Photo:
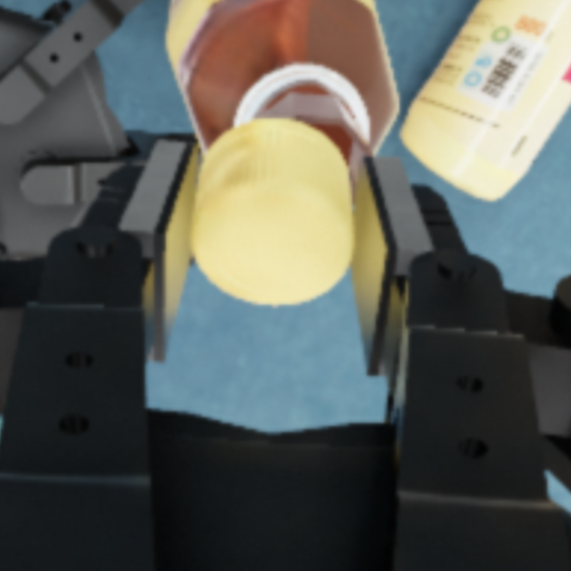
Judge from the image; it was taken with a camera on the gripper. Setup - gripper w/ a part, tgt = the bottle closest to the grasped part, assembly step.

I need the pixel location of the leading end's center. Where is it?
(277, 182)
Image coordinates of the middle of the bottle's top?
(312, 171)
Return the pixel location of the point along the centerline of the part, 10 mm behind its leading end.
(276, 215)
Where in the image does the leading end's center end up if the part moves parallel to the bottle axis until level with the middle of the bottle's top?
(275, 174)
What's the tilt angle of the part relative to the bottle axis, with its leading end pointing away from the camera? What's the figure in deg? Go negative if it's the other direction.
-10
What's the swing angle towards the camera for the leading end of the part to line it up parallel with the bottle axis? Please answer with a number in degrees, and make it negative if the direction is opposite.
-10
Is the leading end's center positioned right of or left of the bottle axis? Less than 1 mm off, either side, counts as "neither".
left
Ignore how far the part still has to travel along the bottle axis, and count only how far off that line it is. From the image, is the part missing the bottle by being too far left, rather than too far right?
Yes
